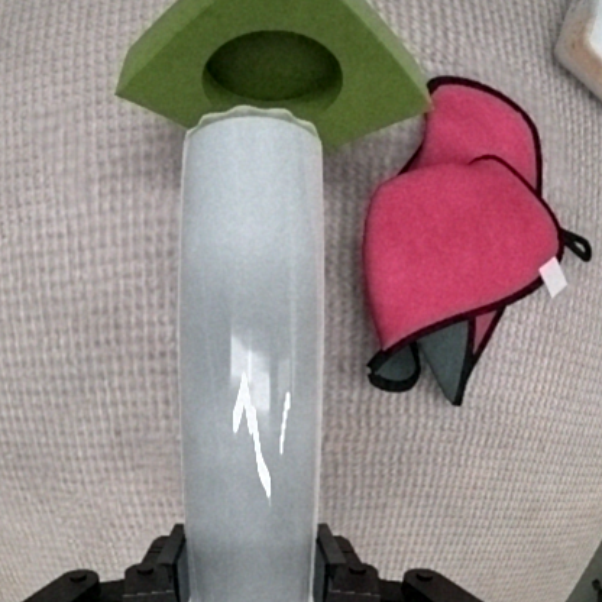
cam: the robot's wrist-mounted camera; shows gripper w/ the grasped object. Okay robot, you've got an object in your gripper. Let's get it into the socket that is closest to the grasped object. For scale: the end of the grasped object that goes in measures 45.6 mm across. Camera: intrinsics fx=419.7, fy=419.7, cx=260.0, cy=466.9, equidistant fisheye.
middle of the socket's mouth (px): (272, 82)
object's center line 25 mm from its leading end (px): (252, 202)
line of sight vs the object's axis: 60°
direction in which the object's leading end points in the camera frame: [0.00, -0.97, -0.26]
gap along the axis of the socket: 30.2 mm
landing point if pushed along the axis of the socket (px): (252, 87)
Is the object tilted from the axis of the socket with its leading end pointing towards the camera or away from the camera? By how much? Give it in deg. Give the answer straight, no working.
14° towards
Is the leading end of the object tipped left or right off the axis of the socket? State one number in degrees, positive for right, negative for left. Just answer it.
+1
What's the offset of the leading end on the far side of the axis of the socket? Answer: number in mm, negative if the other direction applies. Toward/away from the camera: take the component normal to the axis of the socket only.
+2.5
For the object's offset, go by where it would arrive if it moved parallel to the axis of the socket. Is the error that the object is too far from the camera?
Yes
